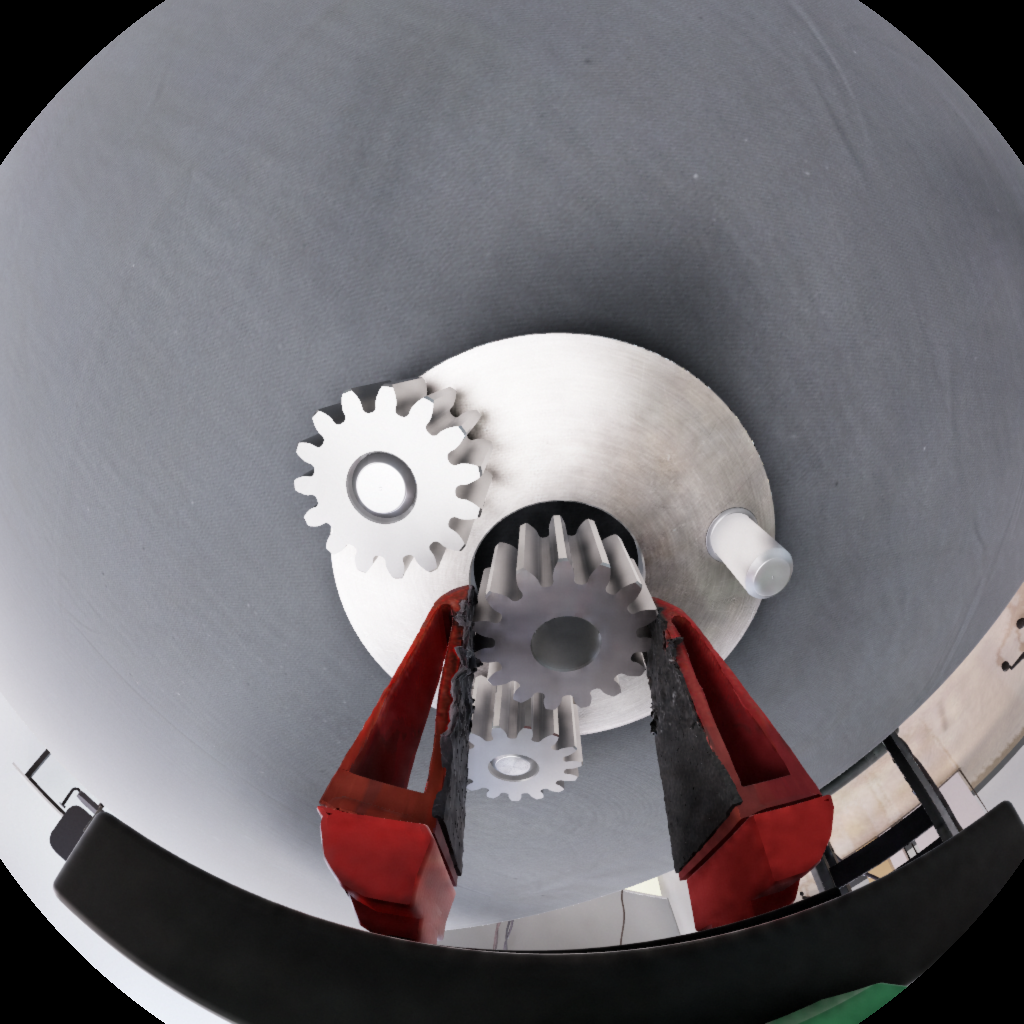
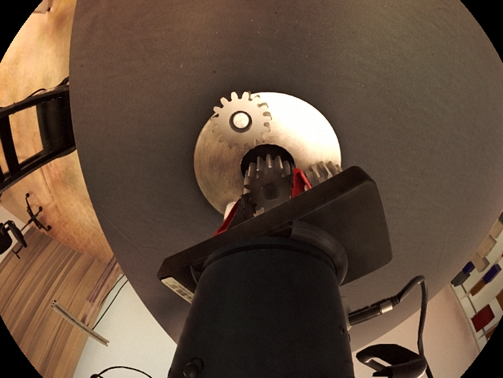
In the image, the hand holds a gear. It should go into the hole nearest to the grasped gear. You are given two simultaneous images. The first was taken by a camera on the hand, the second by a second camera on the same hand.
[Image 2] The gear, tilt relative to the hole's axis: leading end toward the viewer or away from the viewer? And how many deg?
1° toward
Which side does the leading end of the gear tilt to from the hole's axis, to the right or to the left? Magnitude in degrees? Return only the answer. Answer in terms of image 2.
1° left
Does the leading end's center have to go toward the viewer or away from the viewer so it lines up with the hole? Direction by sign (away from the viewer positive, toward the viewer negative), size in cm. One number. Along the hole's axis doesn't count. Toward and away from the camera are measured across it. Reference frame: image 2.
-0.25
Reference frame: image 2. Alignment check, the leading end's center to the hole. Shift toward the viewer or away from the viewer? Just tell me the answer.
Toward
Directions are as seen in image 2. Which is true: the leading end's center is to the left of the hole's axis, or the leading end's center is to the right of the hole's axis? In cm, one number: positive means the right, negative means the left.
+0.12
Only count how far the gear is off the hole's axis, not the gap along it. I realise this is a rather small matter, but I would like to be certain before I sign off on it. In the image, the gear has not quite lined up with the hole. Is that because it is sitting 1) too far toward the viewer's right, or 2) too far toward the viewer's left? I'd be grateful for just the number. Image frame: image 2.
1
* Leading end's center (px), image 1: (560, 588)
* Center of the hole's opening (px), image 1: (557, 584)
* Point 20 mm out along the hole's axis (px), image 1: (561, 625)
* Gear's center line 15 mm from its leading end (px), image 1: (563, 619)
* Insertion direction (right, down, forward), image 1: [0.04, -0.35, 0.93]
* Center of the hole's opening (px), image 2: (267, 170)
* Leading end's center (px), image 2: (269, 176)
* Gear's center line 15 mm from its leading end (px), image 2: (270, 185)
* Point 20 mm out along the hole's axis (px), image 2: (268, 181)
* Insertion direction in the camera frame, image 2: [0.06, -0.51, 0.86]
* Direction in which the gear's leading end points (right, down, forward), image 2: [0.04, -0.52, 0.85]
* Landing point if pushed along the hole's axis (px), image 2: (269, 173)
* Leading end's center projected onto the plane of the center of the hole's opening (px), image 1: (559, 576)
